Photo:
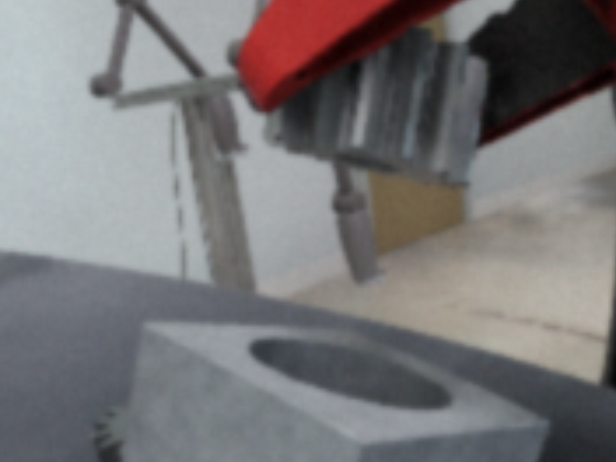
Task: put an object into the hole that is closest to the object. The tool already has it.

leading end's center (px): [365, 162]
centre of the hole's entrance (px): [351, 370]
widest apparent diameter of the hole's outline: 212 px
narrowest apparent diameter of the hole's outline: 47 px
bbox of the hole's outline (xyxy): [247, 337, 452, 410]
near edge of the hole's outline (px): [347, 397]
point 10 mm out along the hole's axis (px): [363, 323]
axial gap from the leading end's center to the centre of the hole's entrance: 0.0417 m
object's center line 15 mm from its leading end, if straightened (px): [379, 93]
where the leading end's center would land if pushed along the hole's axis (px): [323, 357]
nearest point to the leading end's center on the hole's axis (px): [397, 168]

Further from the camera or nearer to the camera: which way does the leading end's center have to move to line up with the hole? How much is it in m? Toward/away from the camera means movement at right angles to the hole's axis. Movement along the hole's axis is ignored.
Unclear from this view: somewhere between 0.0150 m nearer and 0.0010 m nearer. I'd look again from closer, or from another side.

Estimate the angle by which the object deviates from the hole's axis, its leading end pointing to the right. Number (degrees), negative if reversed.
1

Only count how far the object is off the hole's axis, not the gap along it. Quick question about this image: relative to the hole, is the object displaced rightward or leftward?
It's displaced leftward.

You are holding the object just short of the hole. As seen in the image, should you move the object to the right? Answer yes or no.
Yes
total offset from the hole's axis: 0.0081 m
